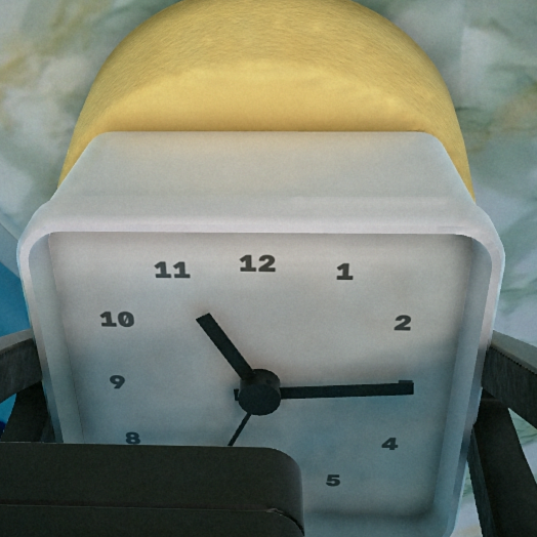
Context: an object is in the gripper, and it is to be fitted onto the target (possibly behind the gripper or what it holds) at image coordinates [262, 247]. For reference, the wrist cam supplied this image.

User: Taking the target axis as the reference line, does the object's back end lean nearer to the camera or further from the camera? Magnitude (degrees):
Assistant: nearer, 13.5°

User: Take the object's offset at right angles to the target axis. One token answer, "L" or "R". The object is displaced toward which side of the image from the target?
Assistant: R

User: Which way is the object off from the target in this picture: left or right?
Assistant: right

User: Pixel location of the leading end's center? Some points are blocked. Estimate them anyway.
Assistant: (264, 281)

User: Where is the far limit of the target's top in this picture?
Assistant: (256, 369)

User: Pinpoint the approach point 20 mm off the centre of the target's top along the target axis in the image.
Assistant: (259, 310)

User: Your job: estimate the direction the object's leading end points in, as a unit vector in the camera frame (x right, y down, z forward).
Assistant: [0.05, -0.52, 0.86]

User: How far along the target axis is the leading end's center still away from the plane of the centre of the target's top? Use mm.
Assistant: 10.5 mm

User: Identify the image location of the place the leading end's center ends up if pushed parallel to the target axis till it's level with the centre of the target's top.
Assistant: (266, 249)

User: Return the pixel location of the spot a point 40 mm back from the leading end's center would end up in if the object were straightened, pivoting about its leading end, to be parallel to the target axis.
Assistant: (257, 431)
